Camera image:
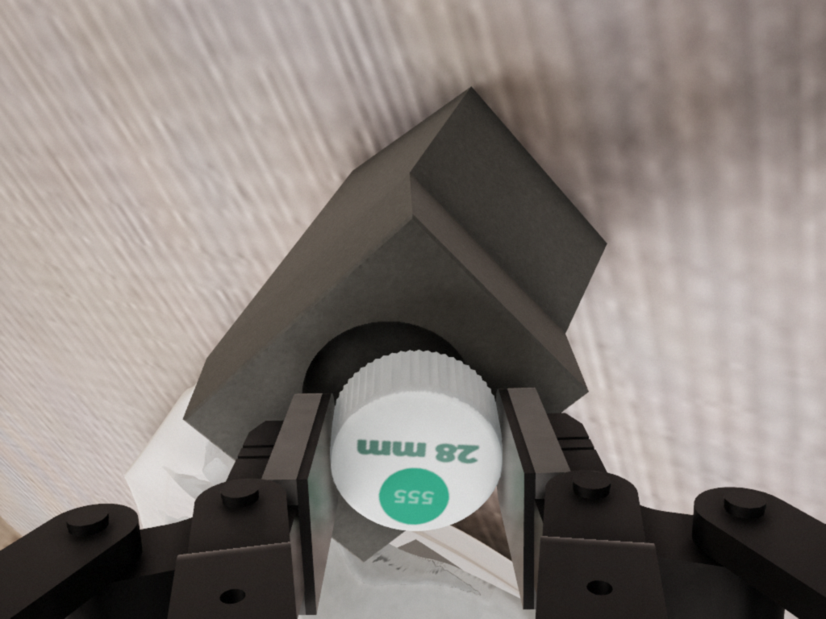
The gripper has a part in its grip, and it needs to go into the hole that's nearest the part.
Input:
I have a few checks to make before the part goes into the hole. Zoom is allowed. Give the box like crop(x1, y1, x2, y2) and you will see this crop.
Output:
crop(260, 100, 710, 550)
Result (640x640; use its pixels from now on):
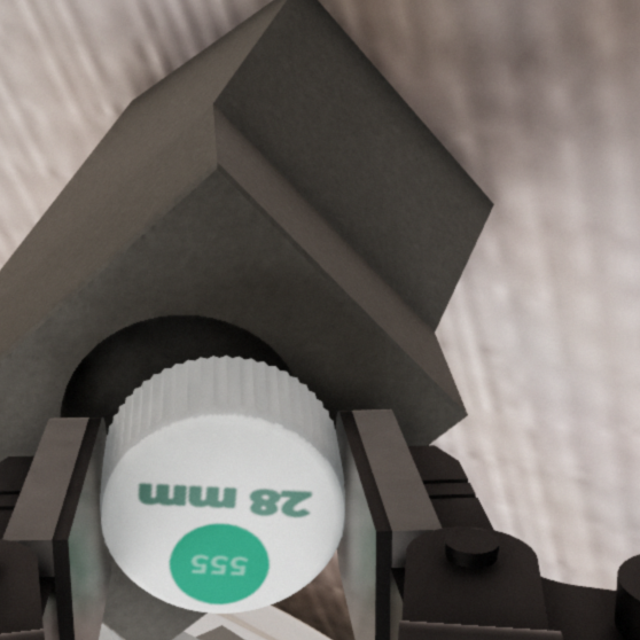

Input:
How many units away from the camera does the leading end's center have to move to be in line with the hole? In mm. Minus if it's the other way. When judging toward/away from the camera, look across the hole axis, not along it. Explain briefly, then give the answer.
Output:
Leading end at [221, 458], hole at [182, 425]
Gap along the axis ≈ 4.2 mm
Pushed straight in, it lands at [221, 441]
Its miss has a component of 17.7 px further from the camera
Scale that way ≈ 6.41 px/mm
Offset = 17.7 / 6.41 = 2.8 mm
=> -2.8

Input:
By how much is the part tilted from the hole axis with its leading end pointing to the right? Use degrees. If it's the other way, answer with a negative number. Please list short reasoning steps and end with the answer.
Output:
Leading end at [221, 458]
10 mm back along its center line: [223, 502]
If it were straight, that would be at [224, 503]
The difference has a component of 1.0 px to the left
At about 8.09 px/mm, that's 1.0 / 8.09 = 0.1 mm
Its back end leans asin(0.1 / 10) = 1° that way, so its leading end points to the right
=> 1
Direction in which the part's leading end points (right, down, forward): [-0.01, -0.43, 0.90]
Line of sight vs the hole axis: 31°
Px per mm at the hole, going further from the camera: 6.5
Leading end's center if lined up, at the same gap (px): [182, 441]
